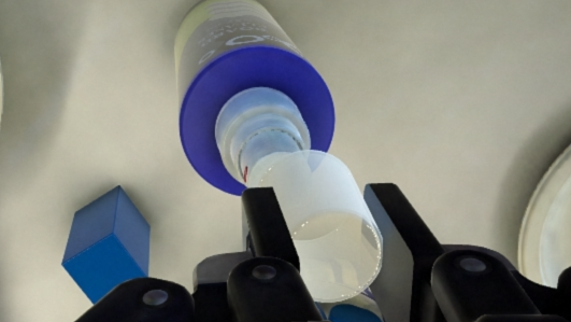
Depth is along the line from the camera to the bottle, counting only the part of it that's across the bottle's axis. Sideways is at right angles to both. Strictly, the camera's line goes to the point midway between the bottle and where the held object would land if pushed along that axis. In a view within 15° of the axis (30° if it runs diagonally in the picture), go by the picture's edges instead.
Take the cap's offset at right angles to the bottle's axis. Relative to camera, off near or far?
Near

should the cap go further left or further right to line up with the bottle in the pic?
further left

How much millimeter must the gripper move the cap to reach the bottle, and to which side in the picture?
4 mm to the left

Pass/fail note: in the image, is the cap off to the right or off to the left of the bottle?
Off to the right
